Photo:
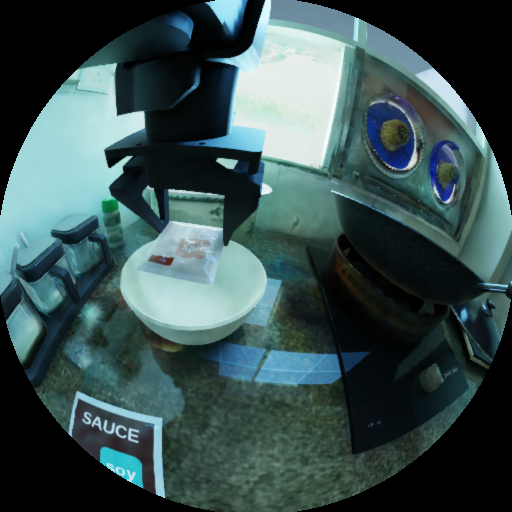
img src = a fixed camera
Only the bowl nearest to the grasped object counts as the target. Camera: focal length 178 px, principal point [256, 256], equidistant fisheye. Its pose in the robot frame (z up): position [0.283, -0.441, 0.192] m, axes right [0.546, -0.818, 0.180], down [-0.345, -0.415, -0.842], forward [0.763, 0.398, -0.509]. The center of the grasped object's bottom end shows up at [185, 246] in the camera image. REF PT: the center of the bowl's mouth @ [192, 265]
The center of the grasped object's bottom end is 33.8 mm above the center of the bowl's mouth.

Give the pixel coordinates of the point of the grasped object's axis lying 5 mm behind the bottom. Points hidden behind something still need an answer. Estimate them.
[185, 242]
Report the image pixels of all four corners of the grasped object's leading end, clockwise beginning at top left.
[169, 220], [228, 229], [212, 285], [136, 269]
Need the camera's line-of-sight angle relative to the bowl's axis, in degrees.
54
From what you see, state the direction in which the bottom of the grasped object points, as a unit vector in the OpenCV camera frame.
[-0.17, 0.72, 0.68]
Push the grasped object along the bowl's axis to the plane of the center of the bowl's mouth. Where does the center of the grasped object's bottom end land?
[187, 276]
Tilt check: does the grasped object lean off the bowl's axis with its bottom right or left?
Right
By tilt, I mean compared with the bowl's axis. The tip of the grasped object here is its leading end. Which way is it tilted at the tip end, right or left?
right
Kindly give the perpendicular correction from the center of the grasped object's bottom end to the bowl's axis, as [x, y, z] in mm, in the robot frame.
[16.3, 10.8, 0.0]
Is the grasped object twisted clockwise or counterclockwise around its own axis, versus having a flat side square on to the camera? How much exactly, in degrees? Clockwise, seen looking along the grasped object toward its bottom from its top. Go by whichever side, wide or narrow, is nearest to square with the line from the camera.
24° clockwise
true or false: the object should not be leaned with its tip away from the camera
true
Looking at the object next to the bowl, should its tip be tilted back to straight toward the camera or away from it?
Its tip should be tilted back toward the camera.
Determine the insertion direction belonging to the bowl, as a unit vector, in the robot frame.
[0.00, 0.00, -1.00]
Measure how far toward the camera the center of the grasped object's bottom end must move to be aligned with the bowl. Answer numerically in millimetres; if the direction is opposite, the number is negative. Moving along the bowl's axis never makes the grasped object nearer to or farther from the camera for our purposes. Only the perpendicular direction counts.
-18.5
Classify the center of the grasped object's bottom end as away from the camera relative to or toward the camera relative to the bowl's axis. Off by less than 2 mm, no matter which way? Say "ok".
Toward
